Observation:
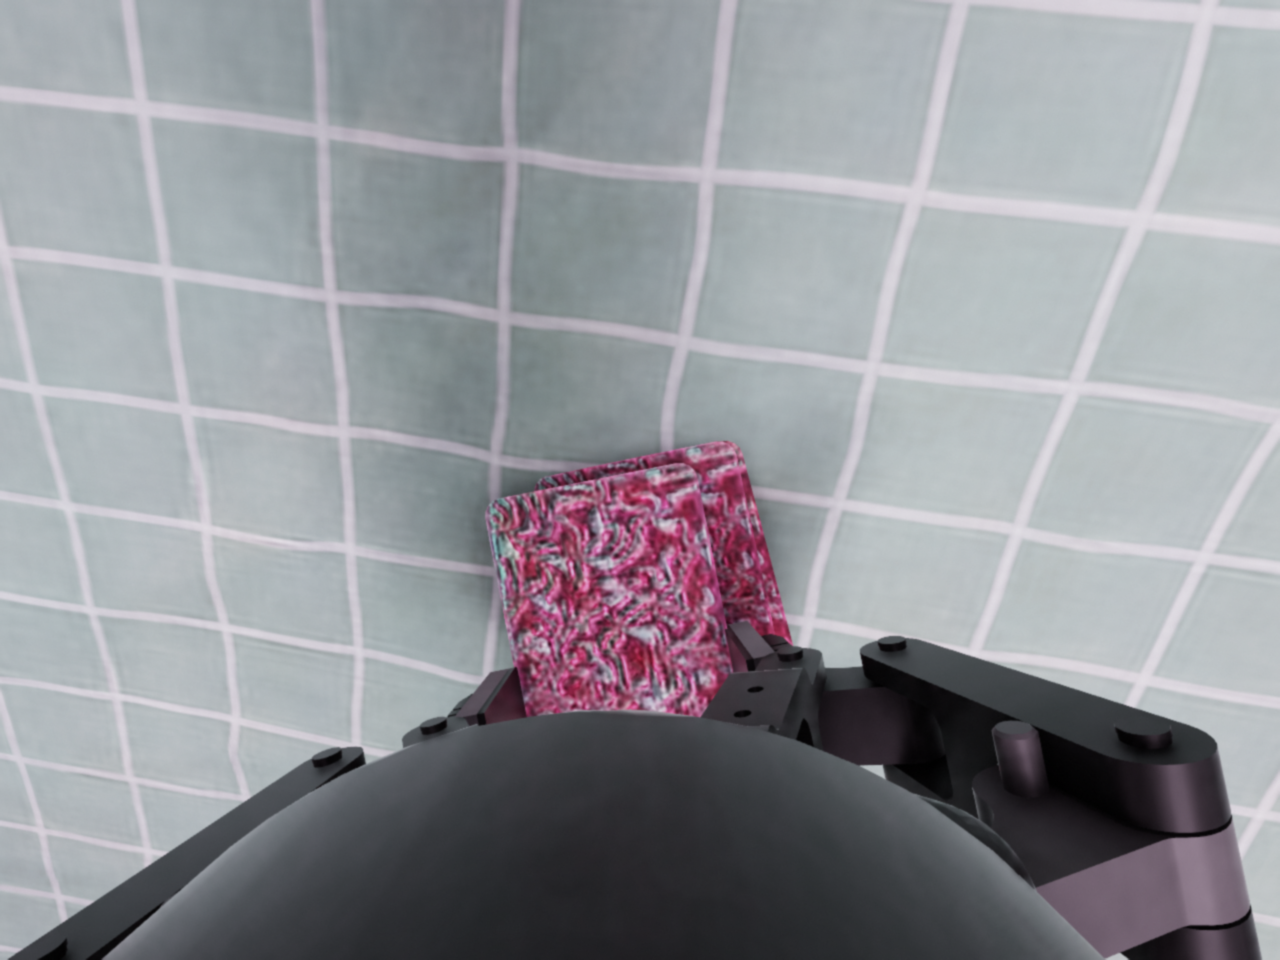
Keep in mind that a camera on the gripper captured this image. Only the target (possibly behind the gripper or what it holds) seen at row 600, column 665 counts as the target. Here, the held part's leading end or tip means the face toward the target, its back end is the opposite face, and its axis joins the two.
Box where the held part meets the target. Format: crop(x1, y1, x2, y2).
crop(370, 240, 990, 860)
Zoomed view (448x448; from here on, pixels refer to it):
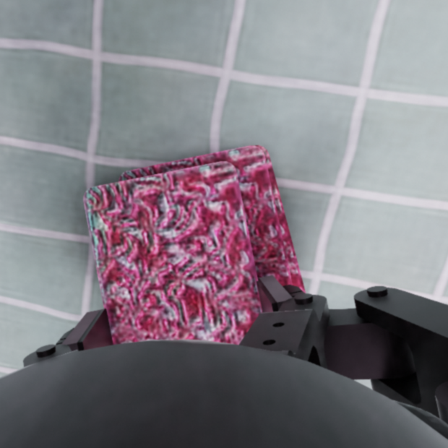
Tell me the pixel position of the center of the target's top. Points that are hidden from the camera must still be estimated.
[213, 260]
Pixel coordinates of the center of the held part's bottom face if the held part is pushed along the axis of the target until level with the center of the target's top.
[213, 259]
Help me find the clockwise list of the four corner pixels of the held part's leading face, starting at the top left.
[137, 178], [234, 158], [281, 399], [182, 412]
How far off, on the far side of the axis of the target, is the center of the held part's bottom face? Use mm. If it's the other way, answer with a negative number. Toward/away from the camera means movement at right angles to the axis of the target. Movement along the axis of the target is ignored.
-0.4
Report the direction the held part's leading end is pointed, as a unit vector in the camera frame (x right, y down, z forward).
[0.13, -0.01, 0.99]
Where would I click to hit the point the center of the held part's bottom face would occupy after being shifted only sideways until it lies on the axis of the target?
[208, 287]
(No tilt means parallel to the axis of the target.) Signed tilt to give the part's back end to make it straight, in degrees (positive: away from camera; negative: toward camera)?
+18°
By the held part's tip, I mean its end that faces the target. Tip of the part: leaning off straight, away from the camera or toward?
Away
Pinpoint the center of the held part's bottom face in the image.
[208, 286]
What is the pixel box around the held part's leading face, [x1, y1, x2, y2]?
[137, 158, 281, 412]
